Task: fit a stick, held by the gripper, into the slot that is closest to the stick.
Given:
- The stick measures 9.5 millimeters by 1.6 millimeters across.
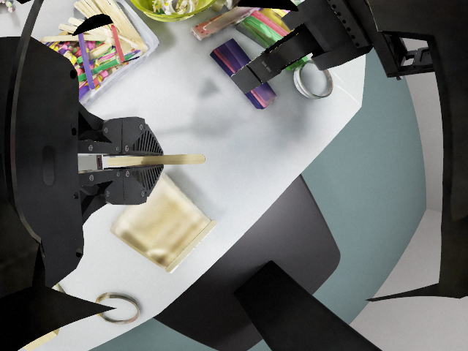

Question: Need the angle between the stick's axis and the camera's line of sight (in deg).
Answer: 53.0°
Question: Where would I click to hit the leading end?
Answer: [107, 162]
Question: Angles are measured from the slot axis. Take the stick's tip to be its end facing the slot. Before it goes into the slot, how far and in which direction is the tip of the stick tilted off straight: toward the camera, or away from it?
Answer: 5.4° toward the camera
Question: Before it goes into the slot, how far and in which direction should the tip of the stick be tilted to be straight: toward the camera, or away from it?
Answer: 5.4° away from the camera
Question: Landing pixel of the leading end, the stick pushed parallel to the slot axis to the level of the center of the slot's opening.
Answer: [99, 162]
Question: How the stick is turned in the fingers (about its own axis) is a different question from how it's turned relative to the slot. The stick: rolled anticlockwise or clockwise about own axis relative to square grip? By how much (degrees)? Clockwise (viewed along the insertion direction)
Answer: Hard to tell from this view: somewhere between 3.0° clockwise and 39.0° anticlockwise. A closer look or another angle would help.
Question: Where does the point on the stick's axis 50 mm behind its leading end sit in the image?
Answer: [146, 160]
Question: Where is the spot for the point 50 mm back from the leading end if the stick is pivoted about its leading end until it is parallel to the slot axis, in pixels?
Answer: [144, 160]
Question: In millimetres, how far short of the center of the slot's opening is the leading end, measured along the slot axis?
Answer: 13.9 mm
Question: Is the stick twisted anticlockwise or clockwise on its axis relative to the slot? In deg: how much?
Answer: Hard to tell from this view: somewhere between 6.0° clockwise and 36.0° anticlockwise. A closer look or another angle would help.
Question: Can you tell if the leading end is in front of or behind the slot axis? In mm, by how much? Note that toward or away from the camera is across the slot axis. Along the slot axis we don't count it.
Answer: behind, 0.1 mm
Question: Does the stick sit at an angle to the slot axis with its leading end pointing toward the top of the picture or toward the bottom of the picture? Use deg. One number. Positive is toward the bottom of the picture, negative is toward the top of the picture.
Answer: -0.2
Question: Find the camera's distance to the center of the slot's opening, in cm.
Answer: 25.2 cm
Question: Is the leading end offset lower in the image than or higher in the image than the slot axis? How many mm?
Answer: 0.0 mm
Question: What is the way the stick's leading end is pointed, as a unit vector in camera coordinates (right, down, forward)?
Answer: [-1.00, 0.01, 0.05]
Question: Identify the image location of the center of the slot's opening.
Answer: [99, 162]
